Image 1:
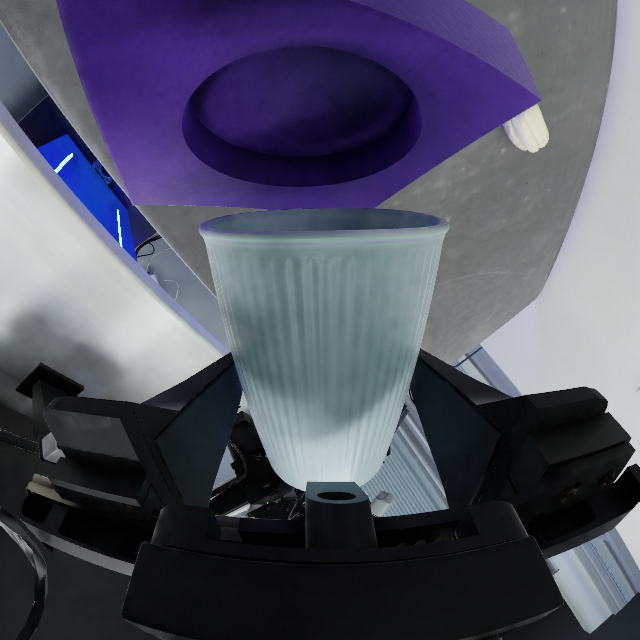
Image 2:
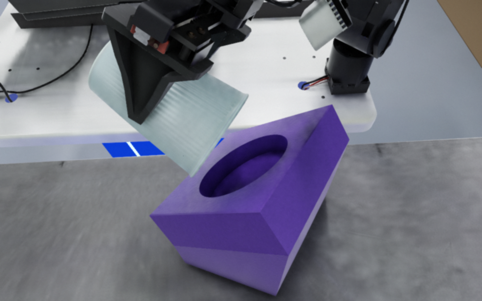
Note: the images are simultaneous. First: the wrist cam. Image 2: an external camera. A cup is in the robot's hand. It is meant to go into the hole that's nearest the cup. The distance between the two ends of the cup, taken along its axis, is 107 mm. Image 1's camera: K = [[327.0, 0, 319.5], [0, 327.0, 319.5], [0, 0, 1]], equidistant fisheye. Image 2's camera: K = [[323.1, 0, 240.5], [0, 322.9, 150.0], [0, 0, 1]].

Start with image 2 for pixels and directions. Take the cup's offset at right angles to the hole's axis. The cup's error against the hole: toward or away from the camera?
Toward
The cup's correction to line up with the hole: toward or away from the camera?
Away
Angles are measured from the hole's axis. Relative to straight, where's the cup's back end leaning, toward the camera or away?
It's leaning away from the camera.
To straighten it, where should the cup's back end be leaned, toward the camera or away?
It should be leaned toward the camera.
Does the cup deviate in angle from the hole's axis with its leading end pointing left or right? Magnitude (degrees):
right, 23 degrees
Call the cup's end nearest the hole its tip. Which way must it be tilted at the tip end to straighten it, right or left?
left
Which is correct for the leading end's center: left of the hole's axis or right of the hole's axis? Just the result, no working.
left
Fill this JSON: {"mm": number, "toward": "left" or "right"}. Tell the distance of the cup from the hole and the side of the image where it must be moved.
{"mm": 3, "toward": "right"}
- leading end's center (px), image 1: (322, 213)
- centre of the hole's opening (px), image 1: (300, 136)
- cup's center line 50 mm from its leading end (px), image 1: (324, 346)
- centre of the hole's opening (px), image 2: (242, 163)
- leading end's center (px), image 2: (221, 136)
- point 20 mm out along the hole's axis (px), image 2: (230, 145)
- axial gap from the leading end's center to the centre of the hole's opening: 0.033 m
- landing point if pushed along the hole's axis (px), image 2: (241, 167)
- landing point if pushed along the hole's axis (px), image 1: (320, 134)
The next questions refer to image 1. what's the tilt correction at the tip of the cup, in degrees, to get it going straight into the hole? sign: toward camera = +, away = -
-26°
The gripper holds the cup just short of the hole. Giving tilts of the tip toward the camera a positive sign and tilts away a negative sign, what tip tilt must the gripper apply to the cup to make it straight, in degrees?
-26°
